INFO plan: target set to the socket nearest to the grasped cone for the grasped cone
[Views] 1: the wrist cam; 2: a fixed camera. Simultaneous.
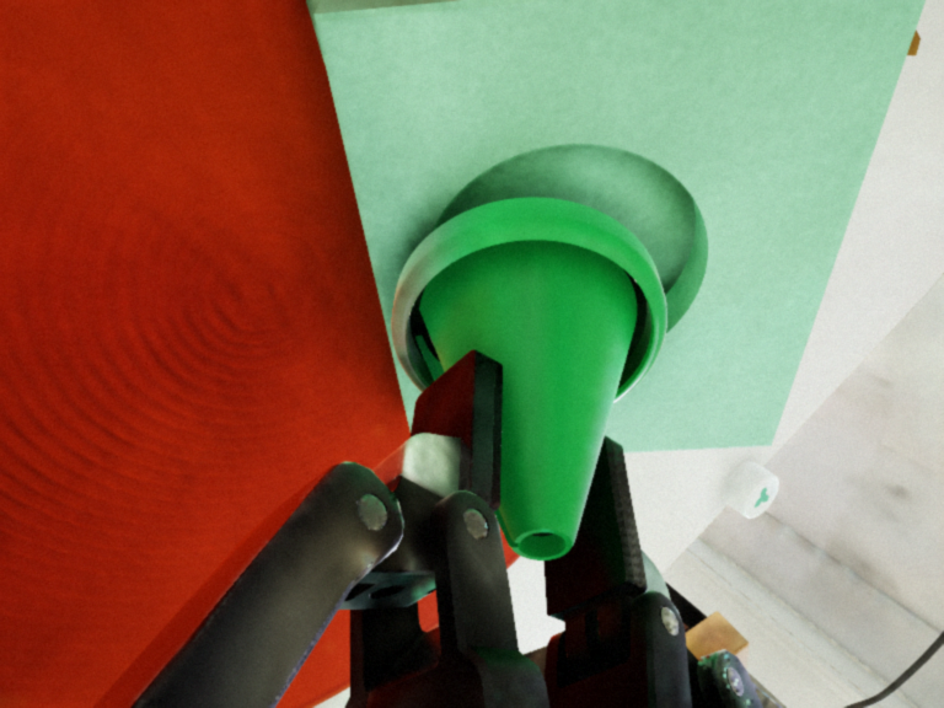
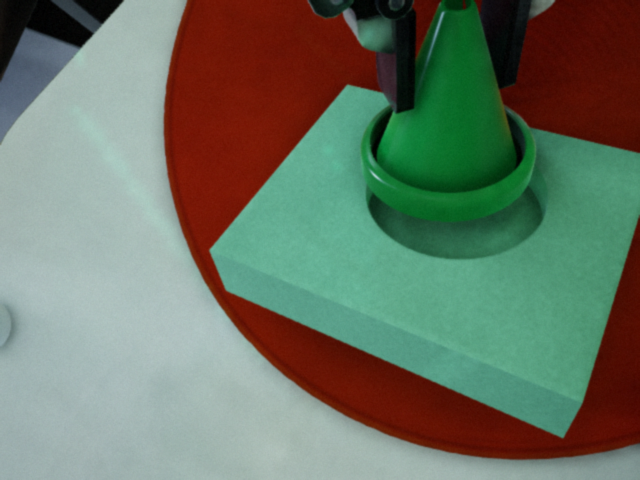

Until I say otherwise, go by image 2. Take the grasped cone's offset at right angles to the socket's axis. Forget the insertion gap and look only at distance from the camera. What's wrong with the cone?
Too far from the camera.
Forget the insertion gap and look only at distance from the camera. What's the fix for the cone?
Move it toward the camera.
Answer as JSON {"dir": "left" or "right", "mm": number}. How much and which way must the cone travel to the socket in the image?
{"dir": "right", "mm": 4.9}
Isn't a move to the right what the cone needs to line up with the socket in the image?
Yes
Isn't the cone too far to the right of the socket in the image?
No
